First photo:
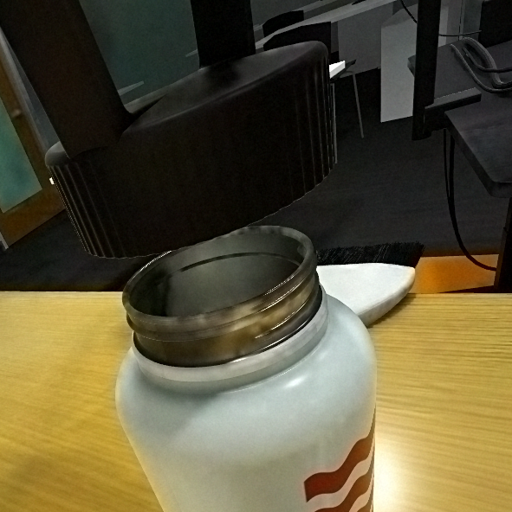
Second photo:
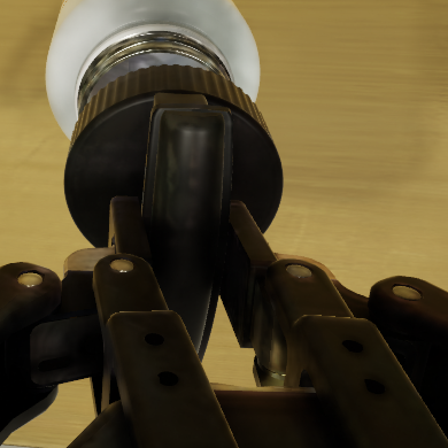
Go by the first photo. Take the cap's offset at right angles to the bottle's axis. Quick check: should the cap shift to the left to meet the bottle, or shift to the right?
It should shift to the left.

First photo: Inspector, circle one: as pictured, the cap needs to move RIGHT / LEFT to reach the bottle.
Left

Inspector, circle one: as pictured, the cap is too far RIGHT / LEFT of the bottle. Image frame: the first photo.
Right

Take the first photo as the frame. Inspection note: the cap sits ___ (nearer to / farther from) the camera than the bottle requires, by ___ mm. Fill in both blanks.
Nearer to, 4 mm

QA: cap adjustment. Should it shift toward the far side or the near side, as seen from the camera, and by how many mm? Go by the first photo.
Far side, 4 mm
